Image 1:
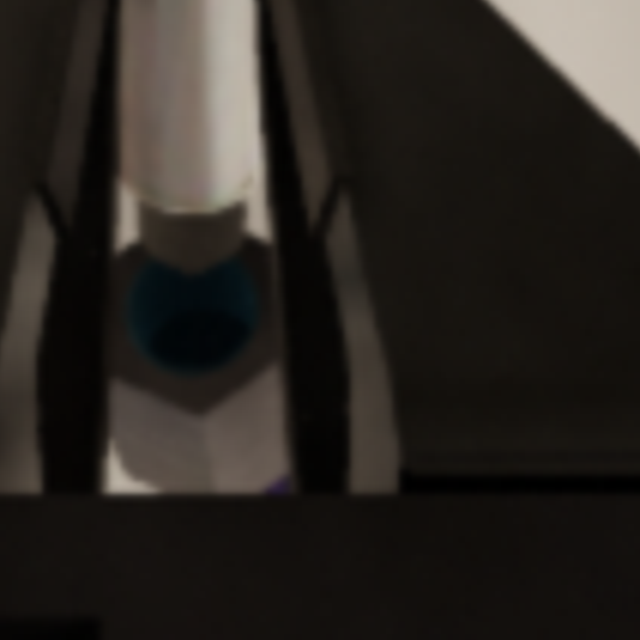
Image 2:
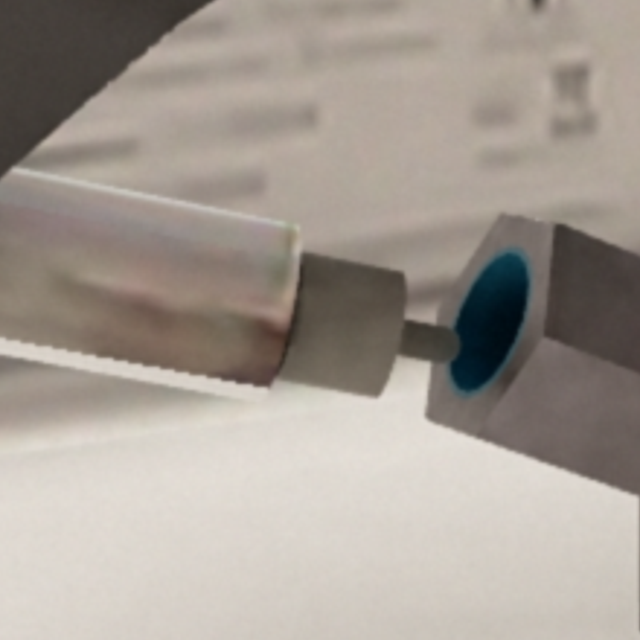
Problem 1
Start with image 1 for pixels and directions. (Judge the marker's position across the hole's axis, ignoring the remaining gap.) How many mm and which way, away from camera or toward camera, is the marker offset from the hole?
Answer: 3.0 mm away from the camera.
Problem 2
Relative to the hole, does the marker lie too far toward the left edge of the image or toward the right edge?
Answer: It lies too far toward the right edge.
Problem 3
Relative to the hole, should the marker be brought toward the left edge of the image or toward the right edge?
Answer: It should be brought toward the left edge.
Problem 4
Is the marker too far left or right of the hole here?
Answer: right
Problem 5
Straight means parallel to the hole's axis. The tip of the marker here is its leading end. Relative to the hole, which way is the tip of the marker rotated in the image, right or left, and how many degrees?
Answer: Left, 7 degrees
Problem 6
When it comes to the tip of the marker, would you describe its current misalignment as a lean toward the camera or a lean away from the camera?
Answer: Toward
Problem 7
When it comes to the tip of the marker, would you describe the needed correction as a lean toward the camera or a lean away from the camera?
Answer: Away
